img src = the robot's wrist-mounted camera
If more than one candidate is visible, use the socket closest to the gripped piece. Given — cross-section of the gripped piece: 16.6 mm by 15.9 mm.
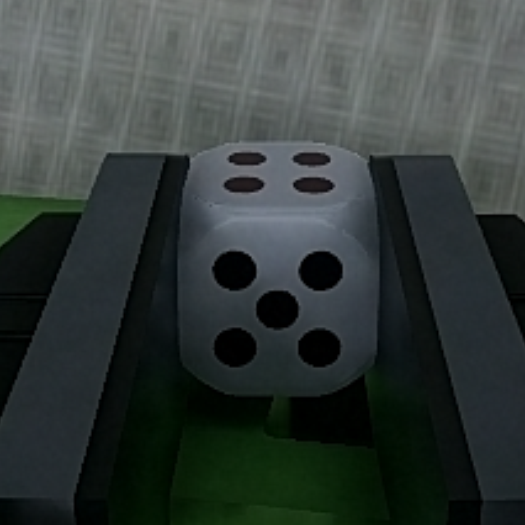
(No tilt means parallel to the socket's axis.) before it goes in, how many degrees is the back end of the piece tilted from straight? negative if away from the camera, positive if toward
+5°
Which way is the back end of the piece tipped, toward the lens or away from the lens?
Toward the lens
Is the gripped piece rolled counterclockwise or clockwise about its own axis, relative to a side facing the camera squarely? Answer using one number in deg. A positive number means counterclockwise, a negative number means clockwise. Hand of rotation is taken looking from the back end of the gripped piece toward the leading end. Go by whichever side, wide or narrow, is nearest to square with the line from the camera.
0
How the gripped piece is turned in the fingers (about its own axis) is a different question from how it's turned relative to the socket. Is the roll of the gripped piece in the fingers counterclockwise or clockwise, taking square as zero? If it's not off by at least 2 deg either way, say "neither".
neither
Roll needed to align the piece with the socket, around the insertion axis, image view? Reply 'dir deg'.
cw 9
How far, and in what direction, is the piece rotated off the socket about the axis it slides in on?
9 degrees counterclockwise
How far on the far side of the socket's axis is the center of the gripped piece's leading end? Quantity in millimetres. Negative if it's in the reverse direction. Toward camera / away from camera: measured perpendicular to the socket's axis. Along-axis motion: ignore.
0
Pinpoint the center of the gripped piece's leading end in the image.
(277, 345)
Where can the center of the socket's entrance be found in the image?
(372, 392)
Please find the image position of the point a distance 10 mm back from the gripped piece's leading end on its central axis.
(278, 242)
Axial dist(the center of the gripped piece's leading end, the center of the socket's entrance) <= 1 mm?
No
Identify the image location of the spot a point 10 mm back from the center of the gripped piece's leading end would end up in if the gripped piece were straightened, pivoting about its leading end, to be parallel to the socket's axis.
(278, 238)
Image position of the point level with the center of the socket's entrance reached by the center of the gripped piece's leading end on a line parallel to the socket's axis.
(277, 392)
